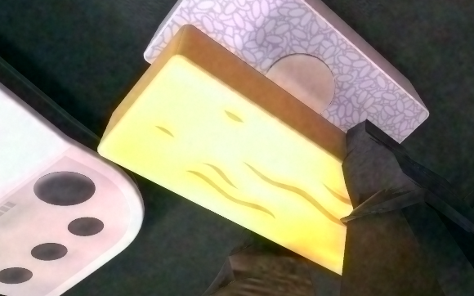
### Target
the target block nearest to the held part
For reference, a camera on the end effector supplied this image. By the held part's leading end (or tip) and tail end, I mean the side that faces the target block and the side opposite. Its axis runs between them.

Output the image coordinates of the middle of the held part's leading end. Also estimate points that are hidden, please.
(312, 172)
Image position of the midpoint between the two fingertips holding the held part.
(327, 183)
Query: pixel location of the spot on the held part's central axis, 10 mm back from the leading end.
(313, 208)
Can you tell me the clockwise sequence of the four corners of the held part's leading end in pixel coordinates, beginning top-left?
(187, 17), (466, 216), (387, 266), (110, 114)
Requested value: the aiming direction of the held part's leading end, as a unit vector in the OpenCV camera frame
[-0.07, -0.66, 0.75]
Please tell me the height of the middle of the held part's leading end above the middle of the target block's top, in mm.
32
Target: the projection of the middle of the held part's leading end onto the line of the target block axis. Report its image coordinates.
(310, 156)
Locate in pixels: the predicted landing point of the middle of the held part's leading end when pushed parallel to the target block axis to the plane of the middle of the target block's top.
(301, 102)
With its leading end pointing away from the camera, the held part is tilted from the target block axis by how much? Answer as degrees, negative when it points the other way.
-8
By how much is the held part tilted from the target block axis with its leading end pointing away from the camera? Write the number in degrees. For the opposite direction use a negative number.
-8
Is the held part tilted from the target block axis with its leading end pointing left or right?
Right
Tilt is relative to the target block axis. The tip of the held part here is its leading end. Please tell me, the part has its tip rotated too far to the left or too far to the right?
Too far to the right.
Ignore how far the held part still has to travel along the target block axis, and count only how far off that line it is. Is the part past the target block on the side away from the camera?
Yes
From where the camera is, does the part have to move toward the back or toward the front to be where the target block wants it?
front
